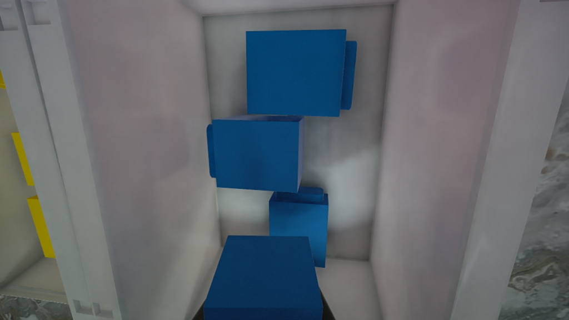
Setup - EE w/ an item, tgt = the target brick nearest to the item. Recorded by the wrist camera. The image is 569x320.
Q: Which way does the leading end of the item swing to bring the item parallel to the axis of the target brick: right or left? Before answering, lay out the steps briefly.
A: Leading end at (267, 275)
10 mm back along its center line: (266, 295)
If it were straight, that would be at (261, 294)
The difference has a component of 5.0 px right
At about 2.64 px/mm, that's 5.0 / 2.64 = 1.9 mm
Its rear end leans asin(1.9 / 10) = 11° that way, so its leading end points left
So: Right

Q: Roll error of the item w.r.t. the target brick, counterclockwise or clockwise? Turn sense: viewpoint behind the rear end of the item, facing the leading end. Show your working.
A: Across its leading end, its midline runs from (229, 274) to (305, 275)
Matched to the target brick, that would run from (229, 275) to (305, 274)
So it's rolled about 2° clockwise
So: Clockwise

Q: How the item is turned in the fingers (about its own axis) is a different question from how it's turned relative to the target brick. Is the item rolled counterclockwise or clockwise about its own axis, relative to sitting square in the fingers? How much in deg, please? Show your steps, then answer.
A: Across its leading end, its midline runs from (229, 274) to (305, 275)
Square in the fingers, that would run from (229, 275) to (305, 274)
So it's rolled about 2° clockwise
So: 2° clockwise

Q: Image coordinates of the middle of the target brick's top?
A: (297, 235)

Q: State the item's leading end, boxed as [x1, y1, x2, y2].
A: [227, 234, 308, 310]

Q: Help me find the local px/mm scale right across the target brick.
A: 1.8

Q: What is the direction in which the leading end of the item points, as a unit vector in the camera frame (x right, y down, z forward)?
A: [-0.03, -0.29, 0.96]

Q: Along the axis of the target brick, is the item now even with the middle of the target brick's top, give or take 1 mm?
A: No

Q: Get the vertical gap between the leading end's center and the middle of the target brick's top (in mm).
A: 32.8

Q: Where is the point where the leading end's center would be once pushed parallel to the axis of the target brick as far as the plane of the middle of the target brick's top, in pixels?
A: (281, 232)
